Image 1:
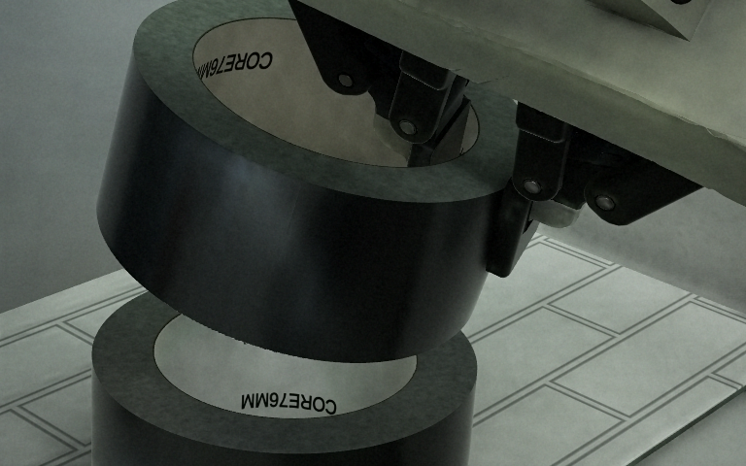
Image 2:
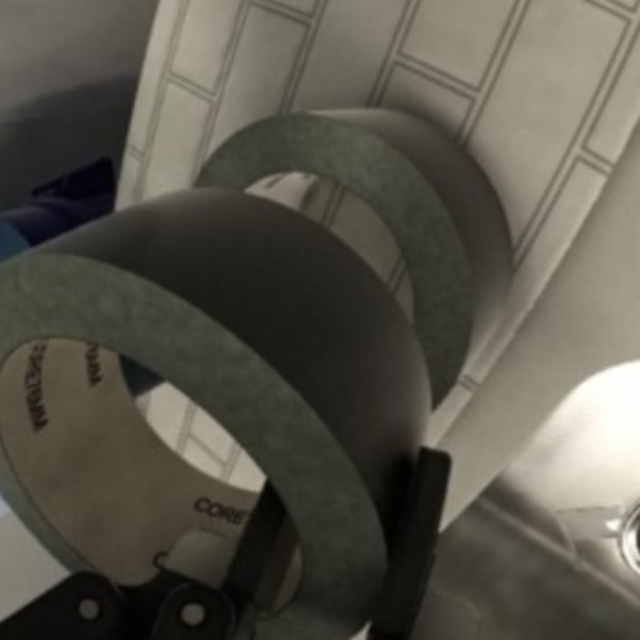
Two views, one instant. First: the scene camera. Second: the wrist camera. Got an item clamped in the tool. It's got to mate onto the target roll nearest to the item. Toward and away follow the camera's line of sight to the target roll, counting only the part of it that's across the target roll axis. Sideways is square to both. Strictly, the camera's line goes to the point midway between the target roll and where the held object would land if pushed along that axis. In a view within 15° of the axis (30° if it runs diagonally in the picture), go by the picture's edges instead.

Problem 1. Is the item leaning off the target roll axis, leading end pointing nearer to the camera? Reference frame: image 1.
No
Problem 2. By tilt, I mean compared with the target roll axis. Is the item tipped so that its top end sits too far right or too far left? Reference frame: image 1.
right
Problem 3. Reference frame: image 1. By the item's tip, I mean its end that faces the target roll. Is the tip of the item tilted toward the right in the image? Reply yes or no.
no
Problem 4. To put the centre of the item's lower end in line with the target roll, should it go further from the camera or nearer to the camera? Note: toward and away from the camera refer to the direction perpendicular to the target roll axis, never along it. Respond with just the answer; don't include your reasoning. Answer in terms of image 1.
Further
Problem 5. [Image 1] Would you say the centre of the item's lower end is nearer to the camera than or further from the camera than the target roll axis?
Nearer
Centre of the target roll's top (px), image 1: (286, 350)
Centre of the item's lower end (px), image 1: (291, 242)
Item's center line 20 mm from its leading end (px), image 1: (309, 182)
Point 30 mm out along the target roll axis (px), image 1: (290, 258)
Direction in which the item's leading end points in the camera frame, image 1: [-0.28, 0.83, 0.49]
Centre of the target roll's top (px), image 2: (302, 291)
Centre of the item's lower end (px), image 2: (231, 386)
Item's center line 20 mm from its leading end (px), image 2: (195, 428)
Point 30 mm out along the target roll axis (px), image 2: (242, 323)
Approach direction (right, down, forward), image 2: [0.56, -0.27, 0.78]
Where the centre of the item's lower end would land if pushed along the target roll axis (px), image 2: (314, 331)
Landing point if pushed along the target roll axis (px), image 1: (284, 373)
